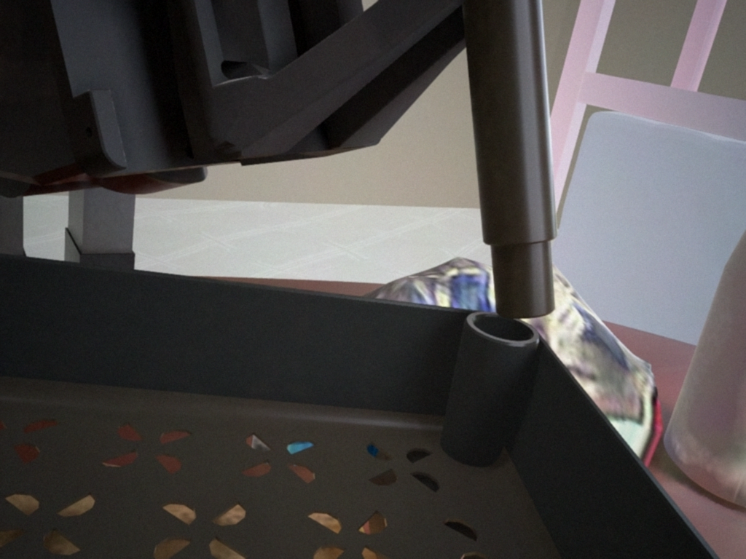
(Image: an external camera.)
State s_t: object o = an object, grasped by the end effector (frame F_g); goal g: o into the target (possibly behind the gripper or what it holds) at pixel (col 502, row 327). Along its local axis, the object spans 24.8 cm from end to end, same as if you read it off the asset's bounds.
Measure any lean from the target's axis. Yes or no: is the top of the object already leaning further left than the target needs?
yes

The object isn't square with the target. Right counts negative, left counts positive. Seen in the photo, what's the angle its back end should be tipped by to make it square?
-18.7°

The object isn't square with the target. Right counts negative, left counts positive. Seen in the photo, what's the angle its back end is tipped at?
18.7°

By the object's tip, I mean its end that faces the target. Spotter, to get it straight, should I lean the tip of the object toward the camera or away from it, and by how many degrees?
Away from the camera, 4.7°

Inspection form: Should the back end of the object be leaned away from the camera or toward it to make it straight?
The back end should be leaned 4.7° toward the camera.

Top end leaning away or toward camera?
away

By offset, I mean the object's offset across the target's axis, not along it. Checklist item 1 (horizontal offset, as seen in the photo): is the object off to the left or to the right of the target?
Right

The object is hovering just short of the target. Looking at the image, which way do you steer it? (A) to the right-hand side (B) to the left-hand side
B

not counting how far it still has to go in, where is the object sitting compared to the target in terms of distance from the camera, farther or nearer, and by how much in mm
farther, 1.3 mm

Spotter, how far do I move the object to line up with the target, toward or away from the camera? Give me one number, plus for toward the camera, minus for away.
+1.3 mm
